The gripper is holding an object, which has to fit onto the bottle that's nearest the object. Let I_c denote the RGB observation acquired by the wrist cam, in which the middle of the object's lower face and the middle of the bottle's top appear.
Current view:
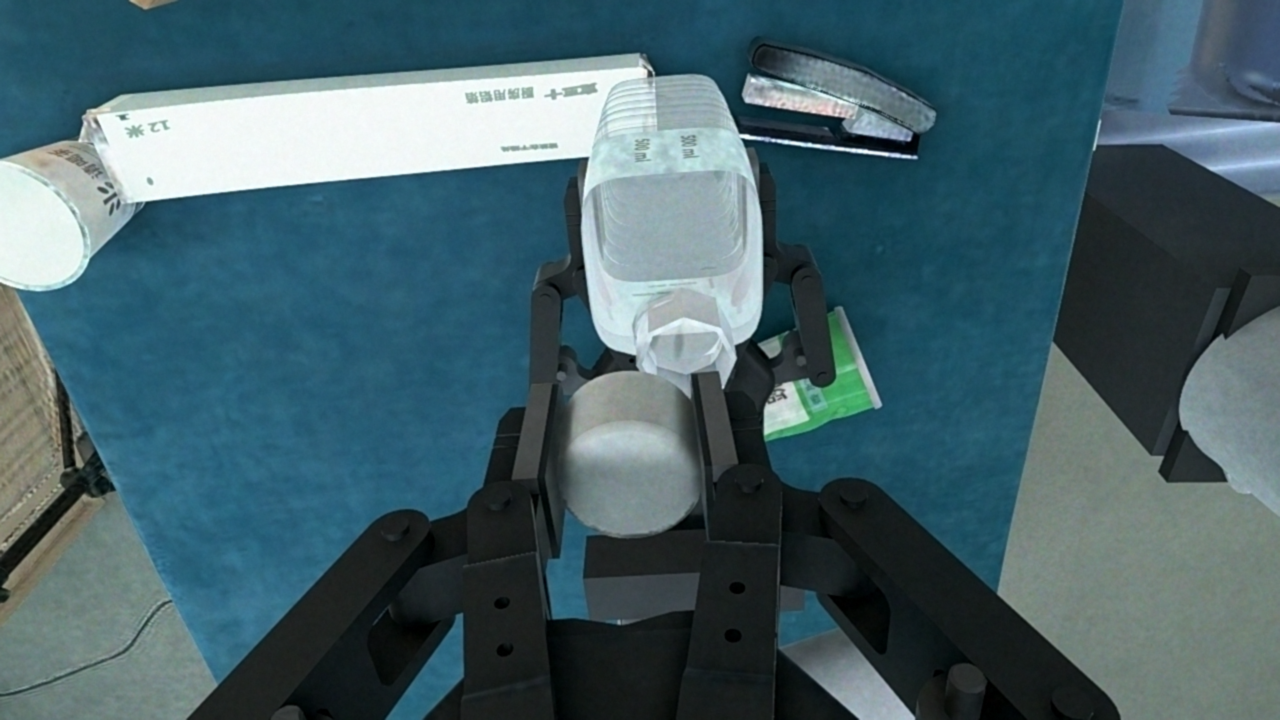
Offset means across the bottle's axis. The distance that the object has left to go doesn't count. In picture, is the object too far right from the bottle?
No
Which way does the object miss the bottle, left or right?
left
